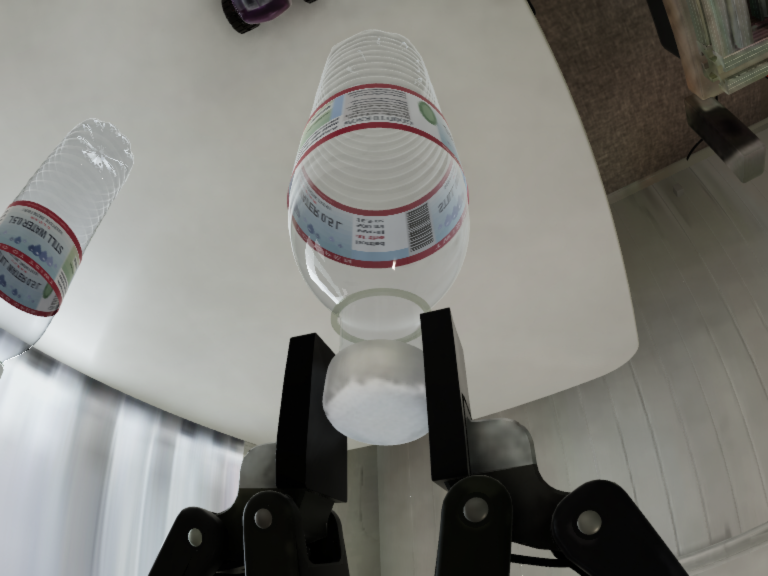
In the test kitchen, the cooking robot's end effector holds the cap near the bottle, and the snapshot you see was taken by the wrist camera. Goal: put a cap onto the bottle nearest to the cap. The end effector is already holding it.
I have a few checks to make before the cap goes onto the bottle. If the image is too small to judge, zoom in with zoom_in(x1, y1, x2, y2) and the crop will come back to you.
zoom_in(280, 280, 470, 470)
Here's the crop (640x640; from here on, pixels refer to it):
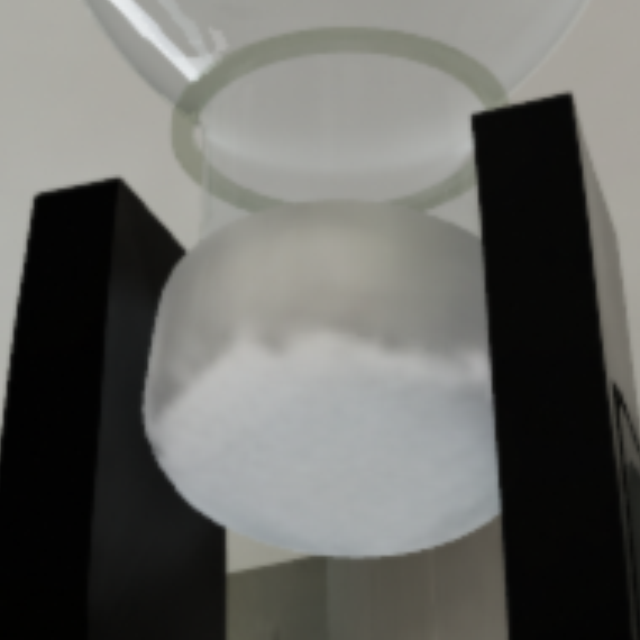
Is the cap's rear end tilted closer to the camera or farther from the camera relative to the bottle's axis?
Closer
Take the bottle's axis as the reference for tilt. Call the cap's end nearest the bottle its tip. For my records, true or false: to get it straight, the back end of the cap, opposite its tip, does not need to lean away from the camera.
False
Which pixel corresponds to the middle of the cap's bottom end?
(350, 334)
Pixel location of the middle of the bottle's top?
(346, 249)
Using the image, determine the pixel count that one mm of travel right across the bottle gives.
13.1
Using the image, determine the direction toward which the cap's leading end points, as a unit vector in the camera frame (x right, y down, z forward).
[0.05, -0.58, 0.82]
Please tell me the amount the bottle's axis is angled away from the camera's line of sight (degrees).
61
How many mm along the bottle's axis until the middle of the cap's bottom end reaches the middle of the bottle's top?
7.2 mm
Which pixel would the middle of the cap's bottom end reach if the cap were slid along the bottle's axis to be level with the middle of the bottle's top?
(347, 250)
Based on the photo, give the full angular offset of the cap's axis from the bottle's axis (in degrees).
17
